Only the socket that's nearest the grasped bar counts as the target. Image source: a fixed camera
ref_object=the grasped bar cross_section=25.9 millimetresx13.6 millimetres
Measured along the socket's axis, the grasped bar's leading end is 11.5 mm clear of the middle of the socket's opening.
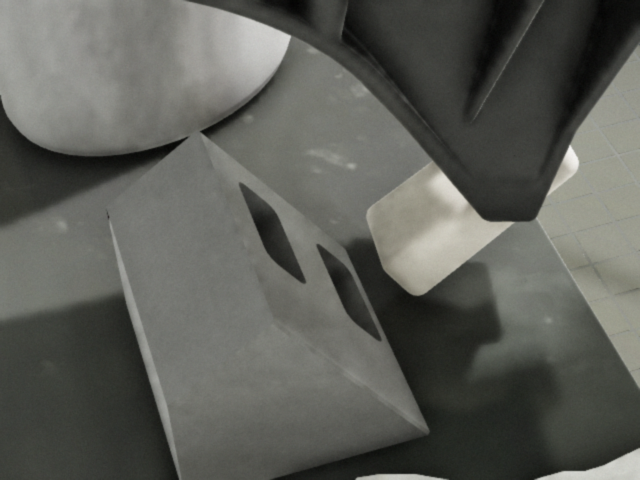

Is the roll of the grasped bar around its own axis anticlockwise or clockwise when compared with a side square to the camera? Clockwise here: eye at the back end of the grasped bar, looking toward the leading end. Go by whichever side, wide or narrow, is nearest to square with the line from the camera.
Anticlockwise

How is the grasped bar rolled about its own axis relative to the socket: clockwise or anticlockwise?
Clockwise

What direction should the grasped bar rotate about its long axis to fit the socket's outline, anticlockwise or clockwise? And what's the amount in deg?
13.0 deg anticlockwise

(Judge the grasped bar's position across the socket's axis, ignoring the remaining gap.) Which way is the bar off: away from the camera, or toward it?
away

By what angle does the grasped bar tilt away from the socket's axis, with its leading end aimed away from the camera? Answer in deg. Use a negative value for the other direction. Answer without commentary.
-0.1

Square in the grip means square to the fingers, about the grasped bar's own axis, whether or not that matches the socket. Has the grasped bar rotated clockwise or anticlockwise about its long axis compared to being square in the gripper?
Clockwise

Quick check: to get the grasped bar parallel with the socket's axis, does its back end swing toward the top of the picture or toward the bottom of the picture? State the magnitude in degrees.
0.0 deg
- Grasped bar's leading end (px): (386, 256)
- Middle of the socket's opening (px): (348, 292)
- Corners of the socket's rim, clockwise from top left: (313, 239), (348, 267), (385, 346), (348, 318)
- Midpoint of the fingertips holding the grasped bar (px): (489, 182)
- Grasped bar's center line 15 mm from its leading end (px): (437, 216)
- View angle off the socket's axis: 75.7 deg
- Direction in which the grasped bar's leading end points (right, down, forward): [-0.76, 0.60, 0.24]
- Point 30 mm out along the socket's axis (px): (451, 212)
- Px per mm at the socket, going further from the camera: 1.1
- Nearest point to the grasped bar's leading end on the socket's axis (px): (387, 261)
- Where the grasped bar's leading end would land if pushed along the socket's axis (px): (347, 286)
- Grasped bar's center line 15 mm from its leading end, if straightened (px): (437, 216)
